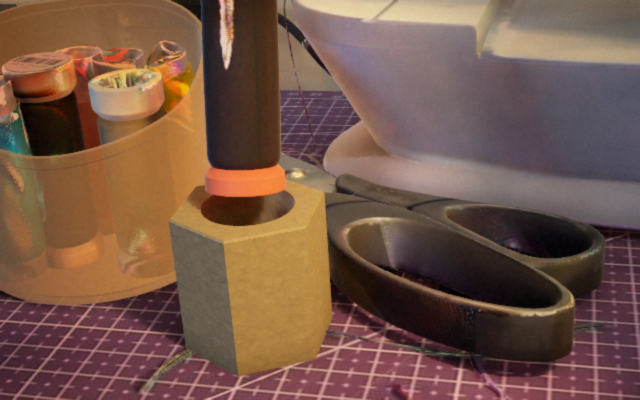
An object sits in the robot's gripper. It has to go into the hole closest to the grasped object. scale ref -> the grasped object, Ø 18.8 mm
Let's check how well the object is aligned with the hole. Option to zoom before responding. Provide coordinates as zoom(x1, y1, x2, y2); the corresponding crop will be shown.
zoom(100, 0, 400, 300)
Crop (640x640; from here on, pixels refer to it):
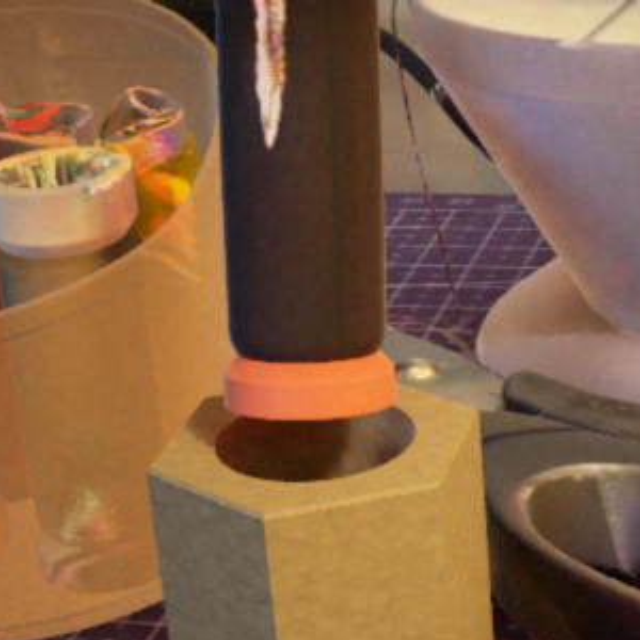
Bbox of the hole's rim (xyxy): [214, 396, 415, 482]
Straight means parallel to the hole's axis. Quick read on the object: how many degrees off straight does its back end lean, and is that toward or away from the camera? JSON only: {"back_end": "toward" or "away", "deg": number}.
{"back_end": "away", "deg": 13.3}
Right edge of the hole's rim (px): [415, 427]
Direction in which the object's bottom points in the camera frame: [0.02, 0.98, 0.19]
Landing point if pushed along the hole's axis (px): [313, 436]
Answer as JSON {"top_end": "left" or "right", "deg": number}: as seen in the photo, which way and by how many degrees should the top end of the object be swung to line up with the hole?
{"top_end": "left", "deg": 3.7}
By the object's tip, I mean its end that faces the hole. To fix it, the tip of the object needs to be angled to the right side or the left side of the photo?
It needs to be angled to the right side.
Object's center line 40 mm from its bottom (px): [297, 34]
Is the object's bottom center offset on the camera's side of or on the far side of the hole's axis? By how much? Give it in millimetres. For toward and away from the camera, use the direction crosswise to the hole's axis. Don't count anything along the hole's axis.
Far side, 0.4 mm
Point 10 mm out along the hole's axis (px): [306, 353]
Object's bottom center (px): [310, 404]
